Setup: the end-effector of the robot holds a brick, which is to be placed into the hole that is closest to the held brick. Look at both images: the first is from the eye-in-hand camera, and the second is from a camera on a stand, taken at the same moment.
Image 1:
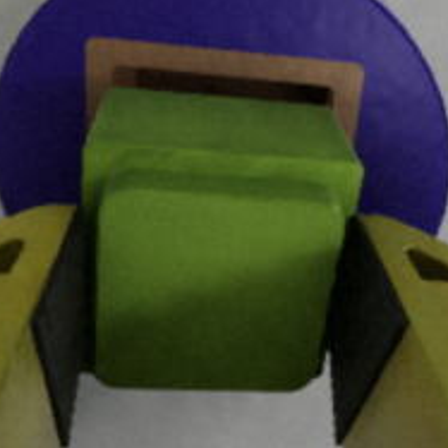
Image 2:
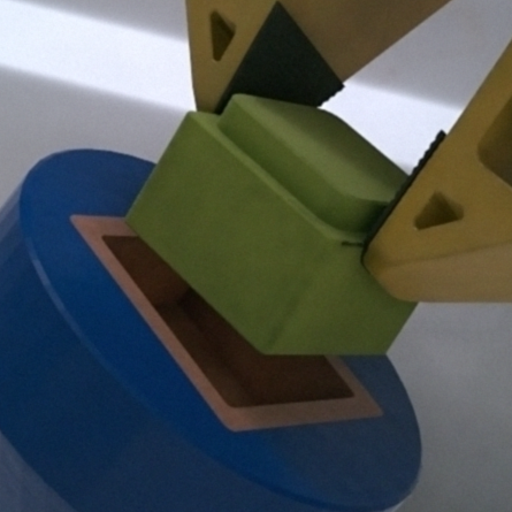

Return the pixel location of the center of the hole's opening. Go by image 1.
(216, 176)
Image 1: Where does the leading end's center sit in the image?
(211, 196)
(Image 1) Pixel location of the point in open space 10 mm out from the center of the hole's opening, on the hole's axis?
(206, 207)
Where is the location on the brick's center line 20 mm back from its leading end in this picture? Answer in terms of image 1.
(214, 278)
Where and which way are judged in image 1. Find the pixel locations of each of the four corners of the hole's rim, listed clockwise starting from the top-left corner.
(111, 64), (335, 86), (310, 277), (111, 255)
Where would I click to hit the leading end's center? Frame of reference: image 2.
(256, 288)
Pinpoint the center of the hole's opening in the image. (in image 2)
(230, 317)
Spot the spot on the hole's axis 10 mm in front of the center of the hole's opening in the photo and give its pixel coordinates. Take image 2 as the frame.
(271, 270)
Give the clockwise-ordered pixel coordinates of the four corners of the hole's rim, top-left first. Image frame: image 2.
(98, 234), (231, 239), (357, 397), (229, 408)
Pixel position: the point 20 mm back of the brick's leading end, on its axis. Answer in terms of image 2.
(325, 176)
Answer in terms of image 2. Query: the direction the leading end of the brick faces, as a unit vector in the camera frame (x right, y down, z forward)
[-0.49, 0.82, 0.30]
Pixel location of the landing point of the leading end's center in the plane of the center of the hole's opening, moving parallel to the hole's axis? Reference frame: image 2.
(231, 317)
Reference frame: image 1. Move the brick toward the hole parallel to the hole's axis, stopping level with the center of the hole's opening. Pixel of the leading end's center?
(216, 178)
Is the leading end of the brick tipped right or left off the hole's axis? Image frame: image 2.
Right
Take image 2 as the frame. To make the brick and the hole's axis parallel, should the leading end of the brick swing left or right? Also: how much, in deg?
Left, 8°
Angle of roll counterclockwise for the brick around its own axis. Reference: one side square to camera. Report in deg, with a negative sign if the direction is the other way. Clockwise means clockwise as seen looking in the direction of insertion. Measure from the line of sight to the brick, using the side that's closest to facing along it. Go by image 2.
-31
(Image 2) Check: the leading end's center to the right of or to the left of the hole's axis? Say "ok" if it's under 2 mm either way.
ok
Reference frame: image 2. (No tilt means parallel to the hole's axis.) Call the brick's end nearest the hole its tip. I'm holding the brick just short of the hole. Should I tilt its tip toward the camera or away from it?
Away from the camera.
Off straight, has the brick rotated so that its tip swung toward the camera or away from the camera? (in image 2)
Toward the camera
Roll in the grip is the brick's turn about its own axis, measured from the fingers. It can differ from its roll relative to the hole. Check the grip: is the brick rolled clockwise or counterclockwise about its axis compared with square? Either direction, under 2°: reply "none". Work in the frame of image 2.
none
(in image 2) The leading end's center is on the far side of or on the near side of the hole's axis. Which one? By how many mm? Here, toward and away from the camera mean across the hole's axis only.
Far side, 0.2 mm
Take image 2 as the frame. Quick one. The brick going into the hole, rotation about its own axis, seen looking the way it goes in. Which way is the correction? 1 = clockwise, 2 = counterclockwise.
2
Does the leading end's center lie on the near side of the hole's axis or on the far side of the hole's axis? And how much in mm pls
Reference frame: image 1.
Far side, 0.2 mm
